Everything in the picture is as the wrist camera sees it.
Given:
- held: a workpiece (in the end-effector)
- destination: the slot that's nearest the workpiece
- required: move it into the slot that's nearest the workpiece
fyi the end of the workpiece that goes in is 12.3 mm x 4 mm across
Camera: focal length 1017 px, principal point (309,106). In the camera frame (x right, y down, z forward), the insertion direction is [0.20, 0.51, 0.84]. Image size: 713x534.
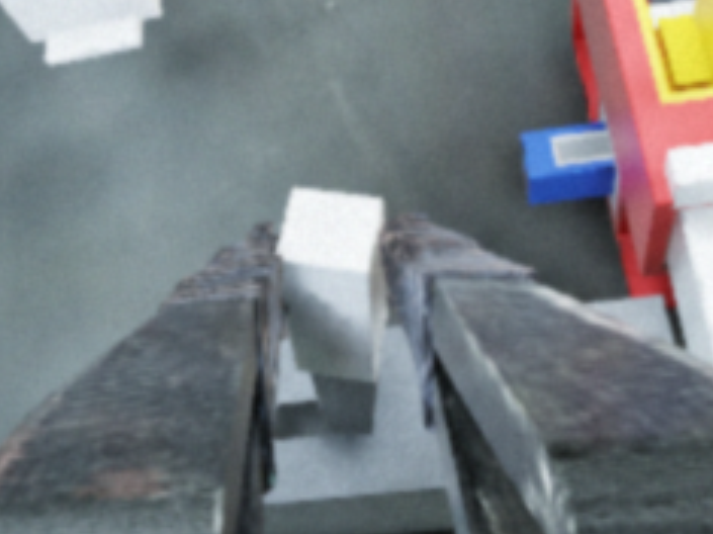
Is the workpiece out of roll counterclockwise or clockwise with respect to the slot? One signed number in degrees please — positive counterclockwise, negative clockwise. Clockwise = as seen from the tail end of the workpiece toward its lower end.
-13
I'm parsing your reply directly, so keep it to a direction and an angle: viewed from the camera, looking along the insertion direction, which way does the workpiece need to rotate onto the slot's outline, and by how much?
counterclockwise 13°
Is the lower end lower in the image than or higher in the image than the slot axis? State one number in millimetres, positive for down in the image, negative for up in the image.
2
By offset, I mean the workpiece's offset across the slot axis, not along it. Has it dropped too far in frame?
Yes
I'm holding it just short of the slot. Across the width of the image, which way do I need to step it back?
To the left.
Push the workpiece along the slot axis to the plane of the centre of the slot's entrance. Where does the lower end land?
(353,424)
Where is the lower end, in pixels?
(351,421)
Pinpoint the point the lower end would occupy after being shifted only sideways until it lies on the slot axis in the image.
(308,415)
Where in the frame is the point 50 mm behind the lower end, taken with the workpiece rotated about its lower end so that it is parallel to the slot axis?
(292,336)
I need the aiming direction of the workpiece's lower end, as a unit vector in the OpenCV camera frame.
[0.08, 0.64, 0.77]
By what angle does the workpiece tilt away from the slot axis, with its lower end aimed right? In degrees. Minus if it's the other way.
-7
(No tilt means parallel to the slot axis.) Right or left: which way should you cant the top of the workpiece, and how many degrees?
Left, 7 degrees
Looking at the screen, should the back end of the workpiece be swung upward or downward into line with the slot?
downward
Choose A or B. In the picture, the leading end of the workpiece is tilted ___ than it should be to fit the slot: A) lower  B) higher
A
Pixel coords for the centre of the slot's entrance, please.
(311,418)
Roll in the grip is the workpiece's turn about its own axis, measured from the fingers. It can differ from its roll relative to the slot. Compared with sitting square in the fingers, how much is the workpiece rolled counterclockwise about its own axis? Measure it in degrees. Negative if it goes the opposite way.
-15
